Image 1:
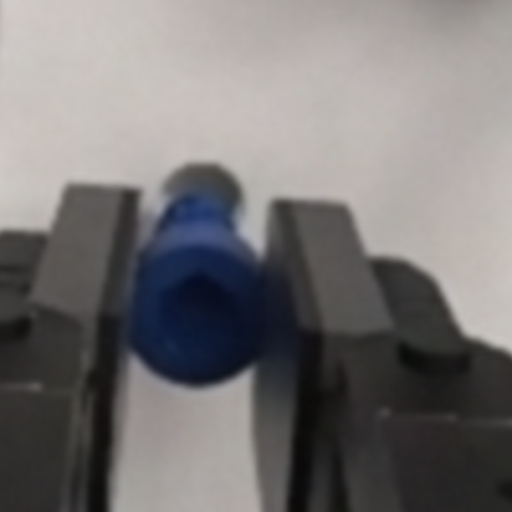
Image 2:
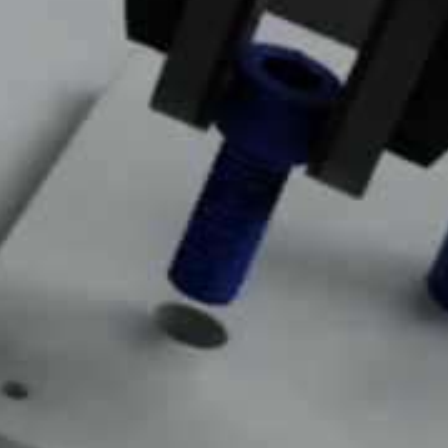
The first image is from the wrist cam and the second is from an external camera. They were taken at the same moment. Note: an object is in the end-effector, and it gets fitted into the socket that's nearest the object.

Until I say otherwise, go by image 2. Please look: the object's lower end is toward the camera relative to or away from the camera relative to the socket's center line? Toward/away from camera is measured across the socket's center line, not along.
Toward

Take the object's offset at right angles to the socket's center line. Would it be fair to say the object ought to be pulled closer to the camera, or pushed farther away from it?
pushed

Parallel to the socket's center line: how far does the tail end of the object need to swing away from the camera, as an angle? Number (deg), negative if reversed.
2

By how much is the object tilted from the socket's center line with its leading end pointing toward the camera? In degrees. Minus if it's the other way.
-2
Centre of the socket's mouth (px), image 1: (200, 205)
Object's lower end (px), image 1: (196, 232)
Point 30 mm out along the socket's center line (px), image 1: (200, 278)
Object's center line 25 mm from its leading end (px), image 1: (197, 305)
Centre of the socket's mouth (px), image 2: (189, 325)
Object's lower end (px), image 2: (200, 287)
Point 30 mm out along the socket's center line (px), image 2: (282, 97)
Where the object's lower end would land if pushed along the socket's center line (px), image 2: (183, 329)
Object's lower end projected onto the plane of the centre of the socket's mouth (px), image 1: (196, 220)

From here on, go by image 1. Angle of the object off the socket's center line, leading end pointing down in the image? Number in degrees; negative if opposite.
-2
